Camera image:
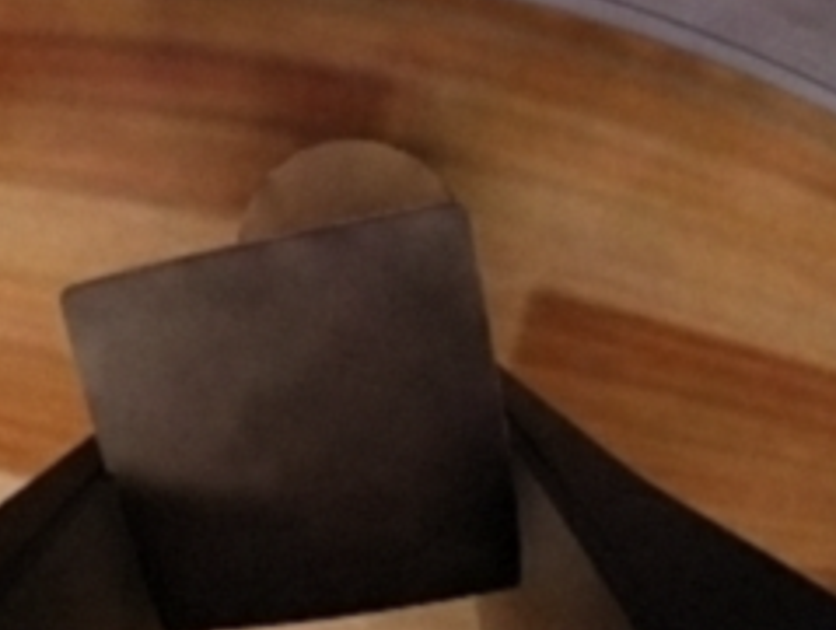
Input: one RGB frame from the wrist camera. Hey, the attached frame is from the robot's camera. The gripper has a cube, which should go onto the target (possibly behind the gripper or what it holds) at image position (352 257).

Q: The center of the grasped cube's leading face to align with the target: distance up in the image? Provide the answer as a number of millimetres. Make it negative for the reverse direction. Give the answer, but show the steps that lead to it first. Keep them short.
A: Leading end at (311, 397), target at (352, 257)
Gap along the axis ≈ 26.8 mm
Pushed straight on, it lands at (333, 320)
Its miss has a component of 63.3 px down in the image
Scale that way ≈ 8.0 px/mm
Offset = 63.3 / 8.0 = 7.9 mm
=> +7.9
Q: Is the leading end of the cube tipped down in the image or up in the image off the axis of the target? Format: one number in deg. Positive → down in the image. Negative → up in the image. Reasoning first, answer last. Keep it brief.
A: Leading end at (311, 397)
10 mm back along its center line: (300, 436)
If it were straight, that would be at (297, 446)
The difference has a component of 10.0 px up in the image
At about 12.6 px/mm, that's 10.0 / 12.6 = 0.8 mm
Its rear end leans asin(0.8 / 10) = 5° that way, so its leading end points down in the image
=> +5
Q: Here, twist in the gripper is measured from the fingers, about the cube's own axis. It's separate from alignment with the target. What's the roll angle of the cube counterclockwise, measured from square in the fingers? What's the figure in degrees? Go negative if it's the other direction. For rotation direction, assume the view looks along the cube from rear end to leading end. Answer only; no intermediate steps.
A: +7
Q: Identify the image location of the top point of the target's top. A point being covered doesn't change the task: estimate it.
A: (353, 138)
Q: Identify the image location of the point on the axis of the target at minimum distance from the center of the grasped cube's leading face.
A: (339, 308)
